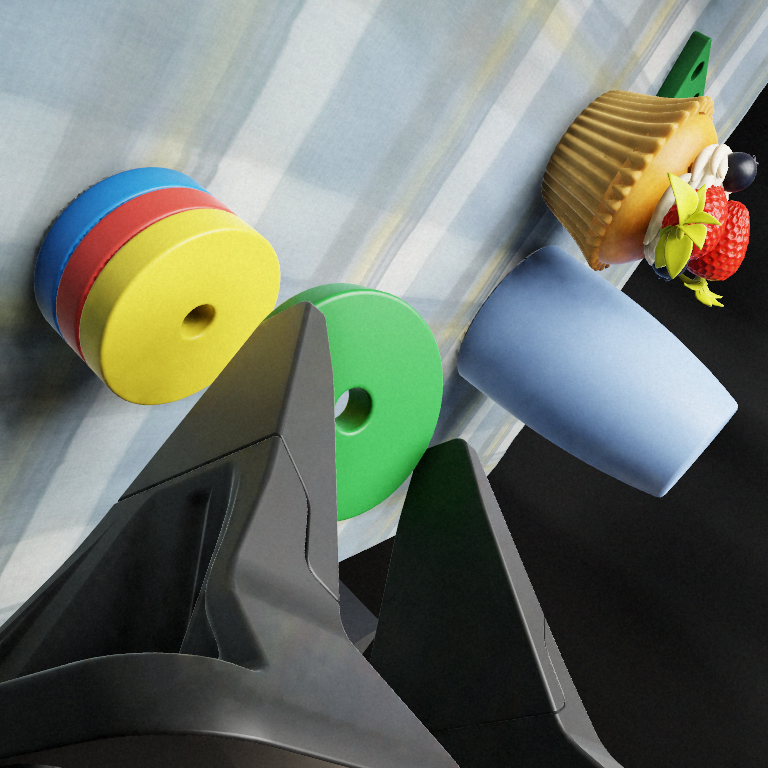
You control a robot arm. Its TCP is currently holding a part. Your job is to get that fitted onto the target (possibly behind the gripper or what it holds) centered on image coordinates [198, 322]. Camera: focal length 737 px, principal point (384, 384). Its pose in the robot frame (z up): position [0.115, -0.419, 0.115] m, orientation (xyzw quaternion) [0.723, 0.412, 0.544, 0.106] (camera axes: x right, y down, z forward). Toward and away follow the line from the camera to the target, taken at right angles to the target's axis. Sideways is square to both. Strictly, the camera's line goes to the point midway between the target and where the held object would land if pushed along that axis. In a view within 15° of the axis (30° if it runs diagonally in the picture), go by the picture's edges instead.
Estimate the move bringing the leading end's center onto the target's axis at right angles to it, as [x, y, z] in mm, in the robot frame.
[1.6, -6.1, 0.0]
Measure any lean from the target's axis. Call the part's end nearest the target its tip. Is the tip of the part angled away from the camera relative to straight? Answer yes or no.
yes
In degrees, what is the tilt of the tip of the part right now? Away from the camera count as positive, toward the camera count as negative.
+28°
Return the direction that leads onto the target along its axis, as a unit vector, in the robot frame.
[0.00, 0.00, -1.00]
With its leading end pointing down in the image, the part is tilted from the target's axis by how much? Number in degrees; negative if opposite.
+9
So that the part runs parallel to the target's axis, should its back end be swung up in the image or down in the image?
Down
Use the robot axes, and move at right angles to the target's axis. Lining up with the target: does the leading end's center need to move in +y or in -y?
-y
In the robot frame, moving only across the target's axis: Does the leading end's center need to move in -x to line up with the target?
No
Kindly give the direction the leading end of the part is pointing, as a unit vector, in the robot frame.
[0.49, -0.05, -0.87]
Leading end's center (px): (329, 398)
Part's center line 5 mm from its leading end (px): (345, 405)
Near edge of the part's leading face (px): (248, 335)
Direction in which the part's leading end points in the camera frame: [-0.61, -0.26, 0.75]
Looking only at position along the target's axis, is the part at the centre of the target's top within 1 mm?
No
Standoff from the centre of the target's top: 33 mm
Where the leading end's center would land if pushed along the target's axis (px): (220, 299)
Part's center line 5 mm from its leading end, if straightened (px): (347, 415)
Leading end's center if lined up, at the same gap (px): (306, 423)
